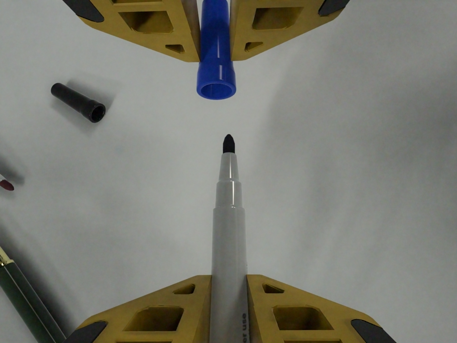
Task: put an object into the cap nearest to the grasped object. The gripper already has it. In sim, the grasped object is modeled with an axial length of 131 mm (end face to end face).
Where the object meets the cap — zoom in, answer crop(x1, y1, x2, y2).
crop(140, 60, 320, 240)
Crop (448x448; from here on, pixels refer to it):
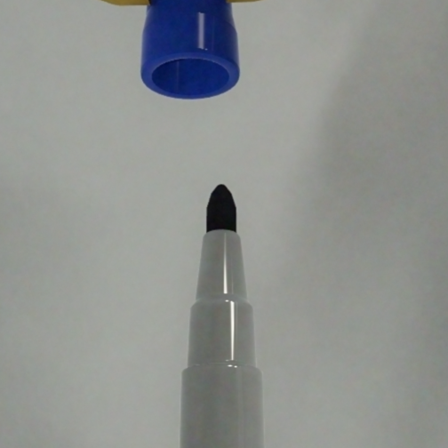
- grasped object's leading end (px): [221, 185]
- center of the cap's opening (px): [190, 78]
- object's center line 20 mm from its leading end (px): [221, 310]
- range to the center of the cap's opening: 10.2 cm
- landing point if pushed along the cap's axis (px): [219, 114]

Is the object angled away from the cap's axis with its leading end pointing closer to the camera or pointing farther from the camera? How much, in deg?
9° farther

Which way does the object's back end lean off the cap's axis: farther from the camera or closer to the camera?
closer

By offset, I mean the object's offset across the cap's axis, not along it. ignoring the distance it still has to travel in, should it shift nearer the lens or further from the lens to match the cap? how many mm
nearer the lens, 12 mm

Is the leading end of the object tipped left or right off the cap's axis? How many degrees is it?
1° right

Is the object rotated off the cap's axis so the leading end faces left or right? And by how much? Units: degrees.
1° right
